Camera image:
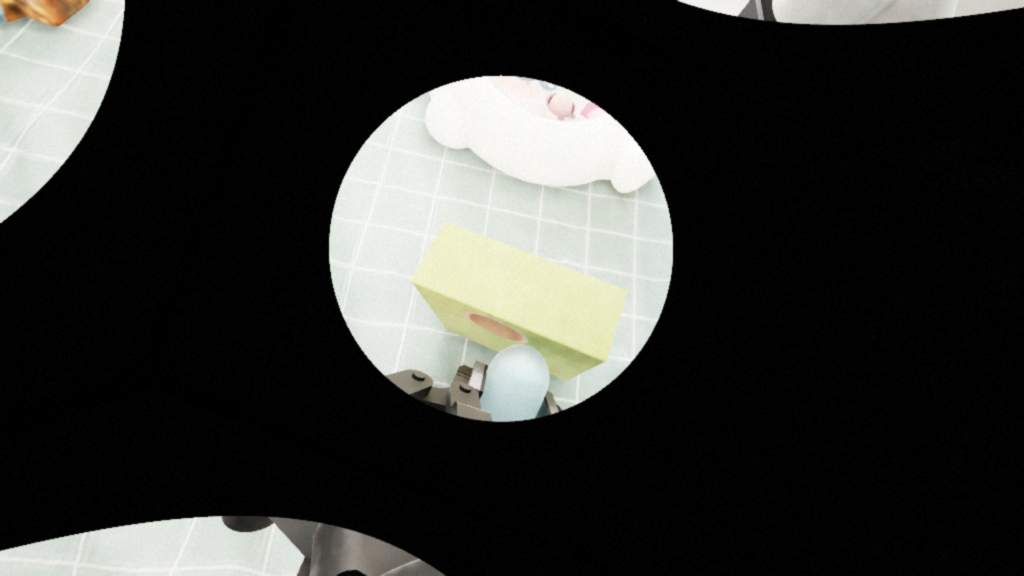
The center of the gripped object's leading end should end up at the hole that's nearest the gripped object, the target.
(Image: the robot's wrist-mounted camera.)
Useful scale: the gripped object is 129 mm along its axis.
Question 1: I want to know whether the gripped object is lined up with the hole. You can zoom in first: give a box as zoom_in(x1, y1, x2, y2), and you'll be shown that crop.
zoom_in(440, 180, 720, 460)
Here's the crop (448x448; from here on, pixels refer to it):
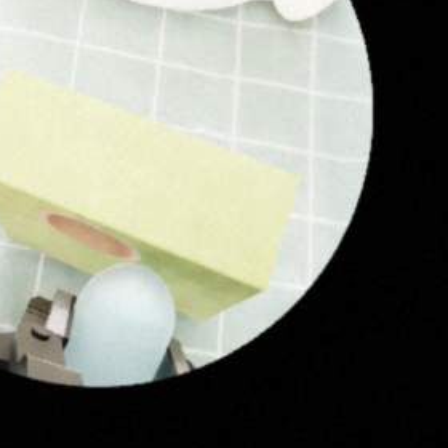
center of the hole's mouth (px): [89, 236]
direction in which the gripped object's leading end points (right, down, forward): [0.40, -0.91, -0.06]
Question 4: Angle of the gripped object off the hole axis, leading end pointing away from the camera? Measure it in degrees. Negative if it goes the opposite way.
-23
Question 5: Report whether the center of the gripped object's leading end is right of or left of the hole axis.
right
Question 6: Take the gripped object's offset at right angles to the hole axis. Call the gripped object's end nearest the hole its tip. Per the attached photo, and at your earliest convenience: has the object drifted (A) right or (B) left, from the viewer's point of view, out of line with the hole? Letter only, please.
A
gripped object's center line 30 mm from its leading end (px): [107, 354]
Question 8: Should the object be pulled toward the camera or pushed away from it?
pushed
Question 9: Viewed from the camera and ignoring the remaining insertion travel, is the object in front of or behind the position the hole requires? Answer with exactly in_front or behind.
in_front
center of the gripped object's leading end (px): [146, 267]
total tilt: 23°
